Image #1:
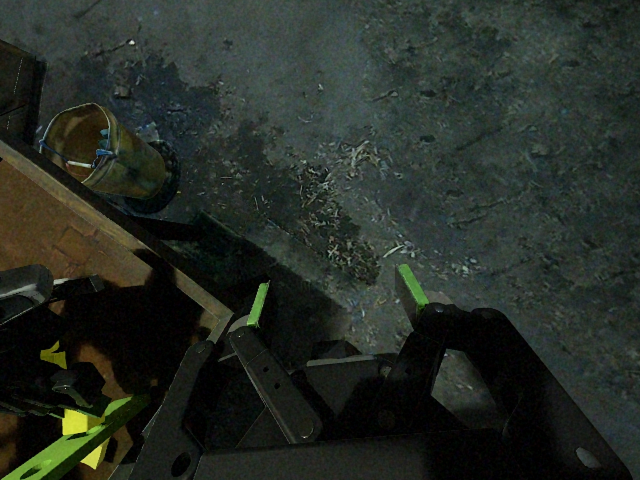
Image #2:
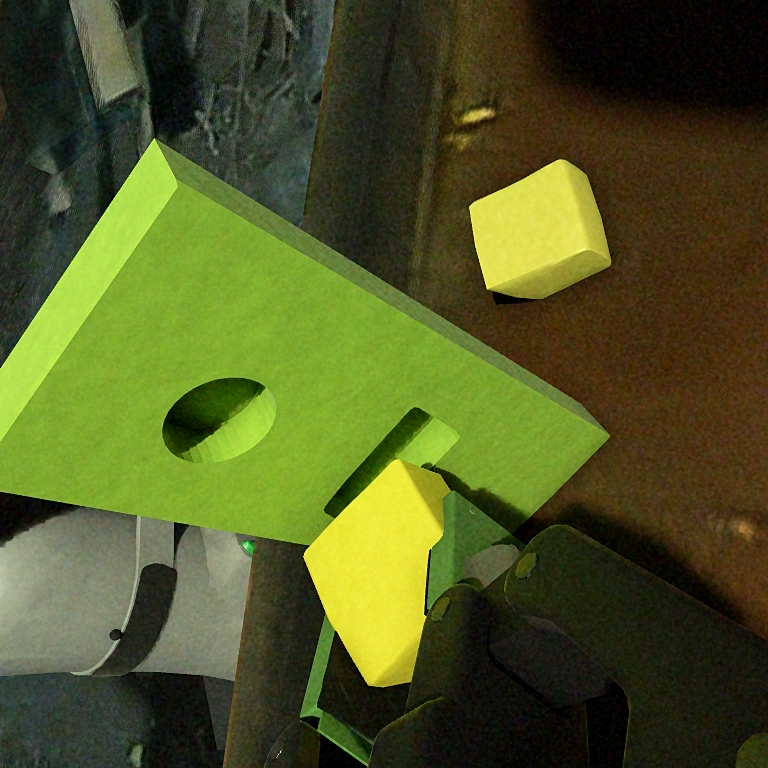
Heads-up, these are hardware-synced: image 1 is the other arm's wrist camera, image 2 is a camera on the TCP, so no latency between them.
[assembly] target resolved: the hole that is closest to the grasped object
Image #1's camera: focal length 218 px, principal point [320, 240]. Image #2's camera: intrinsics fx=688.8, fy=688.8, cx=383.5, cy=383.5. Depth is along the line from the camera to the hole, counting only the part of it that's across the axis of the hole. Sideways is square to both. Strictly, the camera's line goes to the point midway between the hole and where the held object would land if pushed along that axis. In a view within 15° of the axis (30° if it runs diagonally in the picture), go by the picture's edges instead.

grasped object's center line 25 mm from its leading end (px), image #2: [418, 607]
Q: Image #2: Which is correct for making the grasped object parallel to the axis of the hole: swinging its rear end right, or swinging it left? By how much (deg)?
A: 0°
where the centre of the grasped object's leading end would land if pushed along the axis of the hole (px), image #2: [353, 488]
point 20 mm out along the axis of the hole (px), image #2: [426, 537]
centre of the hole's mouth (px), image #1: [87, 431]
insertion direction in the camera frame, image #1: [0.24, 0.97, -0.04]
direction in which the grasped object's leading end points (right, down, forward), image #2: [-0.45, -0.68, 0.58]
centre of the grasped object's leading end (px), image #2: [367, 515]
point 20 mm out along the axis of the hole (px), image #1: [84, 416]
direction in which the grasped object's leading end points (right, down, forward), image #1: [0.19, 0.97, -0.12]
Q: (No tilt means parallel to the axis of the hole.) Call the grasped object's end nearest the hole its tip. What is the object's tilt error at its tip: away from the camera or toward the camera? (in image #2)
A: The tip is off by 5° toward the camera.
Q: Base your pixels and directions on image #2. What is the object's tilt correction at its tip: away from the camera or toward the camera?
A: The tip needs 5° away from the camera.
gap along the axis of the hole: 8.5 mm
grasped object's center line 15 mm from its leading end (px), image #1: [84, 416]
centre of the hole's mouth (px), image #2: [389, 474]
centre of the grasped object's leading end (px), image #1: [85, 428]
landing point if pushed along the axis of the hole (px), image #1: [86, 434]
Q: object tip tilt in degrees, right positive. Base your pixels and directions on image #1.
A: -5
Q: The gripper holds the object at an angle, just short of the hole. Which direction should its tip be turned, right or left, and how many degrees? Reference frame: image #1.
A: Right, 5 degrees
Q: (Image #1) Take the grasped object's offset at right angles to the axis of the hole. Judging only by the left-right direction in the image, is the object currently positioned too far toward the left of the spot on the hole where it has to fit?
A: Yes
